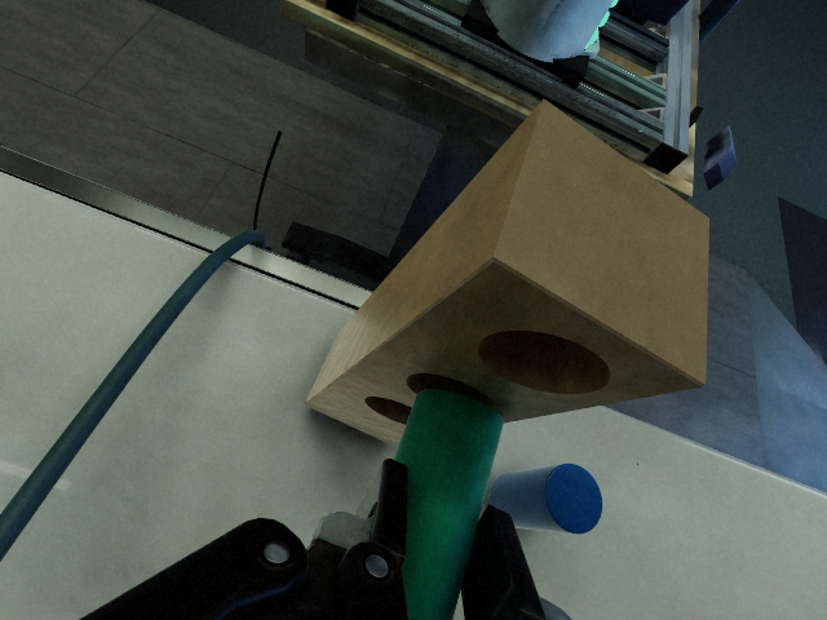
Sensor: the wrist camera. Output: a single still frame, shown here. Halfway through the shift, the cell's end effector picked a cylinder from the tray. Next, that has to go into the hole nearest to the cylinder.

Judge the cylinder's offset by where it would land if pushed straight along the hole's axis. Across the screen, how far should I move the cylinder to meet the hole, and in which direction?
4.2 mm to the left
